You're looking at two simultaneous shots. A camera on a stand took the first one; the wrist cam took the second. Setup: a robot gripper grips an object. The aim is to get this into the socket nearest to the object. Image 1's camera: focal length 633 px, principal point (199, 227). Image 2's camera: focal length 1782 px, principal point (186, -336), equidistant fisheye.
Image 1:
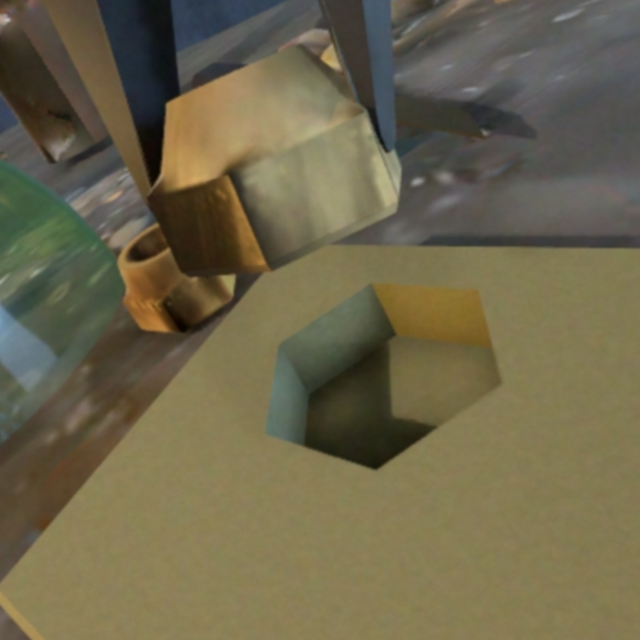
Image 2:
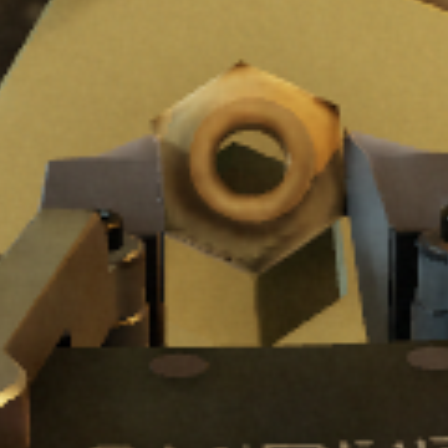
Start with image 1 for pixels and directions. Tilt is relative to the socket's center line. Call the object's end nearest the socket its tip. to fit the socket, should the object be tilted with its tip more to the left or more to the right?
right
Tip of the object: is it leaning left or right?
Left.
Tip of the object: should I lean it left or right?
Right.
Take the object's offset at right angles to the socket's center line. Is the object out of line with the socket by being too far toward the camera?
Yes
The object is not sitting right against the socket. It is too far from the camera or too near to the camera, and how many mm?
Too near to the camera, by 2.4 mm.
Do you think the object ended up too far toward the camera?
Yes
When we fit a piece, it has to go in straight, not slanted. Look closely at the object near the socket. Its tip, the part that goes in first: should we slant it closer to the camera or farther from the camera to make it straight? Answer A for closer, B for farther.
B
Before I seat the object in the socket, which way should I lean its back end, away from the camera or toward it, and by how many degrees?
Toward the camera, by 14 degrees.
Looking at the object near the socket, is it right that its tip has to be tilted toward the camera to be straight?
No
